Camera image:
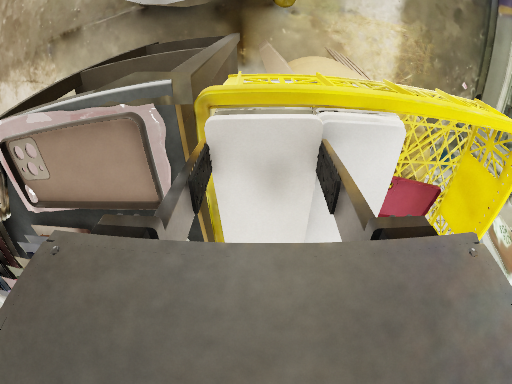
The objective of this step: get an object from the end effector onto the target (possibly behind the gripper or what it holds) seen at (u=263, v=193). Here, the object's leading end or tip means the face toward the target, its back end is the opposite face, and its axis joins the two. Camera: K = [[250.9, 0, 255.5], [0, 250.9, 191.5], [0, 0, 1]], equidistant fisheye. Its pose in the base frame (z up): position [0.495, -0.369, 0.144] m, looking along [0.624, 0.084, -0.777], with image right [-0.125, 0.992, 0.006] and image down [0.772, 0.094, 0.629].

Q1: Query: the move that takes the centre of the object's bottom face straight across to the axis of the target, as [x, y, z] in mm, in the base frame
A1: [1.6, 0.5, 0.0]
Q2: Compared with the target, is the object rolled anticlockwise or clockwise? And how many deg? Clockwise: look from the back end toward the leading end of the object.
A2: 1 degree anticlockwise
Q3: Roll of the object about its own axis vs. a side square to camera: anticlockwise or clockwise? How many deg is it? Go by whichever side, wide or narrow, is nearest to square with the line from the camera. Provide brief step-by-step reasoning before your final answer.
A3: Across its leading end, its midline runs from x=218, y=204 to x=309, y=204
Square to the camera, that would run from x=218, y=204 to x=309, y=204
So it's rolled about 0°
So: 0 degrees
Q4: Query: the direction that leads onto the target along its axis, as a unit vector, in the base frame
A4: [0.00, 0.00, -1.00]
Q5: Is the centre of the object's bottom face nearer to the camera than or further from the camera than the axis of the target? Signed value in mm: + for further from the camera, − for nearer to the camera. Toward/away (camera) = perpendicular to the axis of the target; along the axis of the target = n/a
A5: -1.6
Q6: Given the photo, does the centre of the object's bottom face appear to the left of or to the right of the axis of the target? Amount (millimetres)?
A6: 0.2 mm left
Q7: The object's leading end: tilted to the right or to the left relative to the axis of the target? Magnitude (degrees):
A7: 2 degrees right
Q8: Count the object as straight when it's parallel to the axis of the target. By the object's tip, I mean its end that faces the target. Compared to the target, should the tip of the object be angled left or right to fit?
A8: Left.
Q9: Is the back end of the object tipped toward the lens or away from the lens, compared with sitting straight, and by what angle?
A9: Away from the lens, 4°
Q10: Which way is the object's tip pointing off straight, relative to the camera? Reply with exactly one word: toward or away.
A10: toward
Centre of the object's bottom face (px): x=264, y=204
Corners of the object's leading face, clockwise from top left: x=203, y=115, x=322, y=114, x=299, y=257, x=229, y=257
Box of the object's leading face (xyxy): [203, 114, 322, 257]
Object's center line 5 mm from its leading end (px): x=264, y=209
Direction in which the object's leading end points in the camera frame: [0.02, -0.68, 0.73]
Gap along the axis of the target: 16.9 mm
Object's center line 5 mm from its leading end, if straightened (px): x=264, y=209
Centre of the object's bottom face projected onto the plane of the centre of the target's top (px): x=263, y=191
